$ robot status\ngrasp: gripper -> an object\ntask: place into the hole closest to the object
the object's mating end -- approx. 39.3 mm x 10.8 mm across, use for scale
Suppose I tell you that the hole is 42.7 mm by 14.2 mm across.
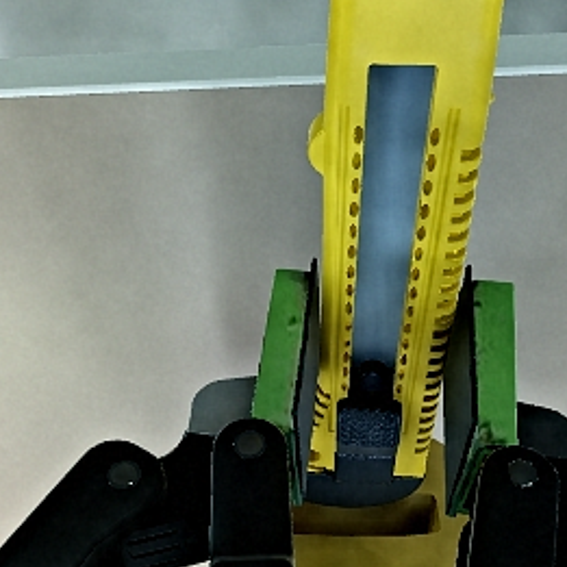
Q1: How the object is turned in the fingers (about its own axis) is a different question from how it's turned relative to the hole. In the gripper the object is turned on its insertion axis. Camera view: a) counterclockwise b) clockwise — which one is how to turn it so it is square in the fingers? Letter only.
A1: b
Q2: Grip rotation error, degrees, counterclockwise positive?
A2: +2°
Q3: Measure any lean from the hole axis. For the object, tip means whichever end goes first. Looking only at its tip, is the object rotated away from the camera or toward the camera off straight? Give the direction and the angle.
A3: Away from the camera, 14°
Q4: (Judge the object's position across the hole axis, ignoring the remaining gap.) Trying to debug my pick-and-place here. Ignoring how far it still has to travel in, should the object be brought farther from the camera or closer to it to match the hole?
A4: Closer
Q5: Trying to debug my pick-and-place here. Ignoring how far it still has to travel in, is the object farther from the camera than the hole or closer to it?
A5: Farther
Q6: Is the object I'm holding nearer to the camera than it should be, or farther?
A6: It's farther than it should be.
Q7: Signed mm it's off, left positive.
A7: 4 mm
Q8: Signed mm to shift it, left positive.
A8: -4 mm
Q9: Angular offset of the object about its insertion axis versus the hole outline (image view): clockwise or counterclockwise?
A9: clockwise
